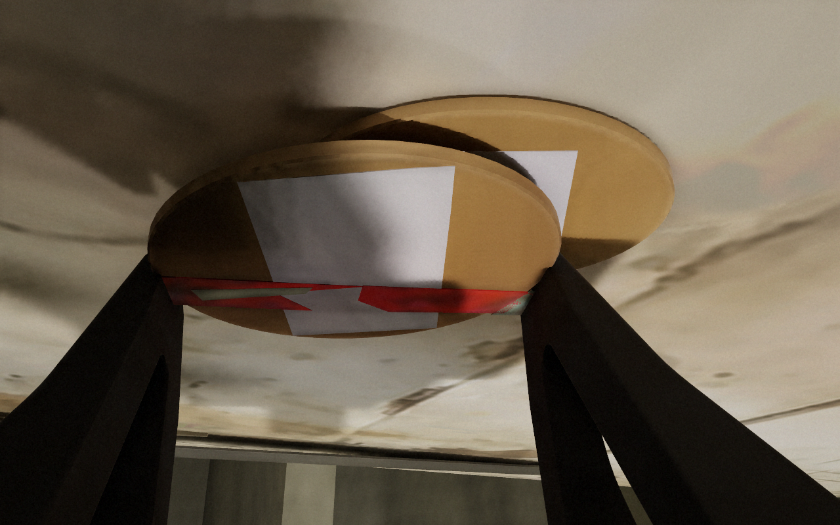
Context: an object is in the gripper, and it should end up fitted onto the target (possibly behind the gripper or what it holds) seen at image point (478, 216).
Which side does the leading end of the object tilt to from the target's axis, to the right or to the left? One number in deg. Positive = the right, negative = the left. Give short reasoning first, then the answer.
Leading end at (359, 255)
10 mm back along its center line: (361, 322)
If it were straight, that would be at (355, 323)
The difference has a component of 6.6 px to the right
At about 7.43 px/mm, that's 6.6 / 7.43 = 0.9 mm
Its rear end leans asin(0.9 / 10) = 5° that way, so its leading end points to the left
Answer: -5

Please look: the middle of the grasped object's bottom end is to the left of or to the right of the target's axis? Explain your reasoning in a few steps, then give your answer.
Leading end at (359, 255), target at (478, 216)
Gap along the axis ≈ 8.4 mm
Pushed straight on, it lands at (362, 201)
Its miss has a component of 116.9 px to the left
Scale that way ≈ 6.83 px/mm
Offset = 116.9 / 6.83 = 17.1 mm
Answer: Left

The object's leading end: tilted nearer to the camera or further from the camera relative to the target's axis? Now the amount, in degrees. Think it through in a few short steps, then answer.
Leading end at (359, 255)
10 mm back along its center line: (361, 322)
If it were straight, that would be at (355, 323)
The difference has a component of 1.5 px nearer to the camera
At about 2.32 px/mm, that's 1.5 / 2.32 = 0.6 mm
Its rear end leans asin(0.6 / 10) = 3° that way, so its leading end points further from the camera
Answer: 3° further

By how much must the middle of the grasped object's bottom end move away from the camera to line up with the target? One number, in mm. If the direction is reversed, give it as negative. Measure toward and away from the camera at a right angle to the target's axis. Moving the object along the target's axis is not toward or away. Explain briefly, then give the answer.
Leading end at (359, 255), target at (478, 216)
Gap along the axis ≈ 8.4 mm
Pushed straight on, it lands at (362, 201)
Its miss has a component of 12.6 px nearer to the camera
Scale that way ≈ 3.01 px/mm
Offset = 12.6 / 3.01 = 4.2 mm
Answer: 4.2

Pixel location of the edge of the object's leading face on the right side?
(556, 244)

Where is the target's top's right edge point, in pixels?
(667, 220)

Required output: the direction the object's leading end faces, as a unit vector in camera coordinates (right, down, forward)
[-0.07, -0.90, 0.43]

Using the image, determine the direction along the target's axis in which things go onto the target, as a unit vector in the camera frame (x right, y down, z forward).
[0.02, -0.93, 0.38]

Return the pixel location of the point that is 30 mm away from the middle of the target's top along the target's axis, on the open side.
(480, 418)
